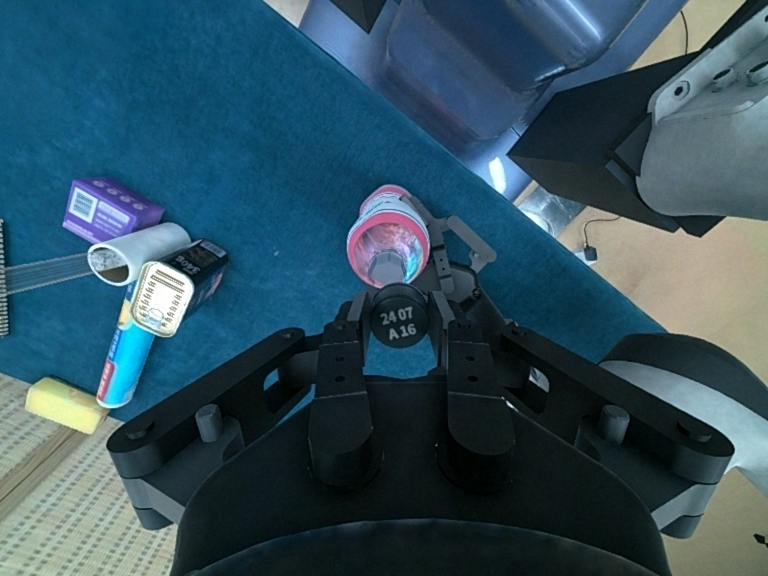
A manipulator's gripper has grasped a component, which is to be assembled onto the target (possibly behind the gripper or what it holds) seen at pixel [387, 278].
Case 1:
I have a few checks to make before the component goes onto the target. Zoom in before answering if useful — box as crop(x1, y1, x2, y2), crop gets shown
crop(340, 230, 470, 360)
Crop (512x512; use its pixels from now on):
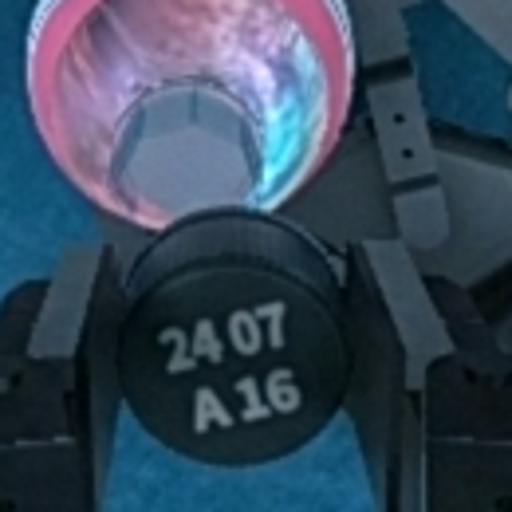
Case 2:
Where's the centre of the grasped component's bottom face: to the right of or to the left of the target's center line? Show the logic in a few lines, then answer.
Leading end at (231, 308), target at (186, 191)
Gap along the axis ≈ 30.0 mm
Pushed straight on, it lands at (226, 215)
Its miss has a component of 39.1 px to the right
Scale that way ≈ 6.14 px/mm
Offset = 39.1 / 6.14 = 6.4 mm
=> right
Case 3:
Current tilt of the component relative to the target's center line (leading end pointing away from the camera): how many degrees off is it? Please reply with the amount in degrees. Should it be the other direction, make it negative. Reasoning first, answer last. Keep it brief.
Leading end at (231, 308)
10 mm back along its center line: (233, 339)
If it were straight, that would be at (233, 347)
The difference has a component of 7.4 px nearer to the camera
At about 6.41 px/mm, that's 7.4 / 6.41 = 1.2 mm
Its back end leans asin(1.2 / 10) = 7° that way, so its leading end points further from the camera
=> +7
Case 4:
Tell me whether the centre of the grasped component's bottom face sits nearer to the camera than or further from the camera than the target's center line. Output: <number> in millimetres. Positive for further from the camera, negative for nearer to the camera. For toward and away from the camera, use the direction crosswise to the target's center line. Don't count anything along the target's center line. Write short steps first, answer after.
Leading end at (231, 308), target at (186, 191)
Gap along the axis ≈ 30.0 mm
Pushed straight on, it lands at (226, 215)
Its miss has a component of 25.0 px further from the camera
Scale that way ≈ 5.55 px/mm
Offset = 25.0 / 5.55 = 4.5 mm
=> +4.5
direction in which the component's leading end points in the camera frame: [0.03, -0.34, 0.94]
